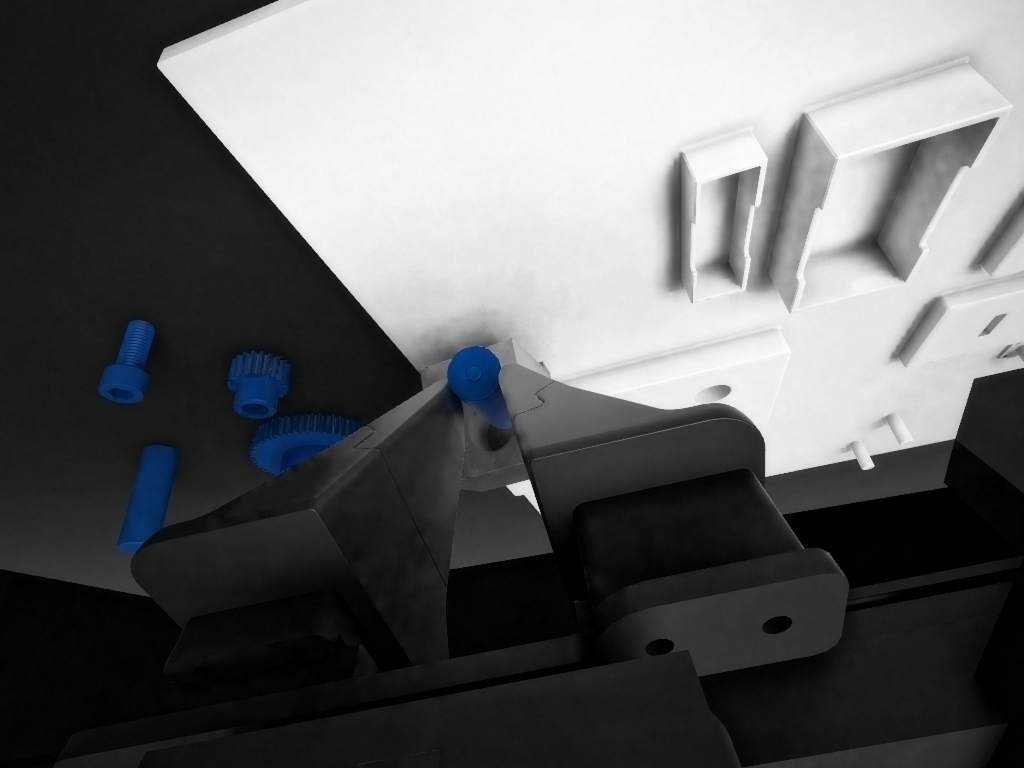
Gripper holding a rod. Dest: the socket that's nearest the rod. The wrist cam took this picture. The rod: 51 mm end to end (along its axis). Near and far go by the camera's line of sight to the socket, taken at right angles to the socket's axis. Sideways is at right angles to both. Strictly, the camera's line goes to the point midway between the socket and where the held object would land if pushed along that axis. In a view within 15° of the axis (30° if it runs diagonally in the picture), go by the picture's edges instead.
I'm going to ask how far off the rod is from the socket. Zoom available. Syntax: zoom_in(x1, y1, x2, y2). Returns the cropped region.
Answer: zoom_in(420, 360, 610, 550)
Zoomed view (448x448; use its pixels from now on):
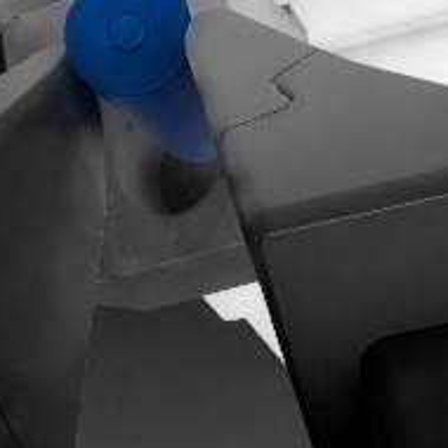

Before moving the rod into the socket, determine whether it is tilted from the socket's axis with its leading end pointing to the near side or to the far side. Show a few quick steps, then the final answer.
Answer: Leading end at [198, 114]
50 mm back along its center line: [127, 30]
If it were straight, that would be at [37, 25]
The difference has a component of 77.6 px to the near side
At about 8.03 px/mm, that's 77.6 / 8.03 = 9.7 mm
Its tail end leans asin(9.7 / 50) = 11° that way, so its leading end points to the far side
Answer: far side

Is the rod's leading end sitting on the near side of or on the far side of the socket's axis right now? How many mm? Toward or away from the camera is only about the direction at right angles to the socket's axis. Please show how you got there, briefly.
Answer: Leading end at [198, 114], socket at [166, 156]
Gap along the axis ≈ 1.6 mm
Pushed straight in, it lands at [202, 116]
Its miss has a component of 13.8 px to the near side
Scale that way ≈ 6.19 px/mm
Offset = 13.8 / 6.19 = 2.2 mm
Answer: near side, 2.2 mm

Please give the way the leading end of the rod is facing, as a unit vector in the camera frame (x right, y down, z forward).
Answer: [0.14, 0.23, 0.96]

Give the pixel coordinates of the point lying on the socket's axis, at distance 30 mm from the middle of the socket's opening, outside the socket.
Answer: [77, 117]

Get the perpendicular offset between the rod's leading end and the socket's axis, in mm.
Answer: 7.9 mm
